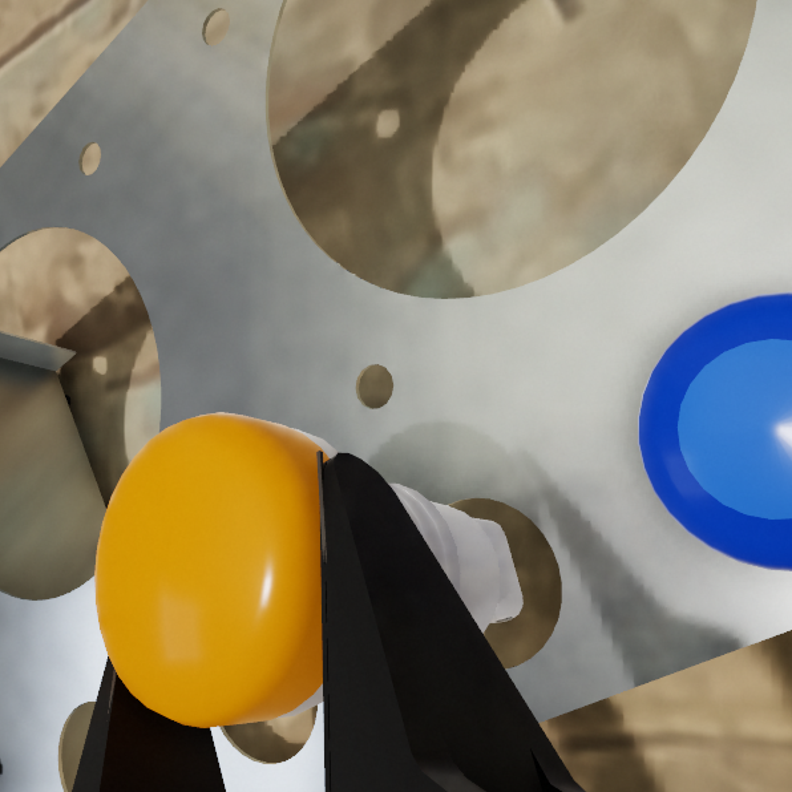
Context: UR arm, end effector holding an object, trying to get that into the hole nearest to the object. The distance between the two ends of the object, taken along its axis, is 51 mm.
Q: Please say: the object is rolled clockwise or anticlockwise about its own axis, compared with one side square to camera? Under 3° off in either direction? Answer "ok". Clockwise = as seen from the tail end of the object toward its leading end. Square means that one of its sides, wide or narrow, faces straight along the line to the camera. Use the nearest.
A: anticlockwise
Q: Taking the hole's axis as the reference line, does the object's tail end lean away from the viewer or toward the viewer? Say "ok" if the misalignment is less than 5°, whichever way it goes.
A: ok
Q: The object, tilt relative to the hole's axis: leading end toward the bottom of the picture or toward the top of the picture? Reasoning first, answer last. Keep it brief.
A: Leading end at (472,581)
50 mm back along its center line: (169,561)
If it were straight, that would be at (191,641)
The difference has a component of 83.1 px toward the top of the picture
At about 12.21 px/mm, that's 83.1 / 12.21 = 6.8 mm
Its tail end leans asin(6.8 / 50) = 8° that way, so its leading end points toward the bottom of the picture
Final answer: down
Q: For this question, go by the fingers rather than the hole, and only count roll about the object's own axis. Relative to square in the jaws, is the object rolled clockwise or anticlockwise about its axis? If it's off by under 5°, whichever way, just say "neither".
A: clockwise
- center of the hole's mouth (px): (480,583)
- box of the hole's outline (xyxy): [408, 498, 562, 670]
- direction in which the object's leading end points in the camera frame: [0.65, 0.19, 0.74]
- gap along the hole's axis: 1.8 mm
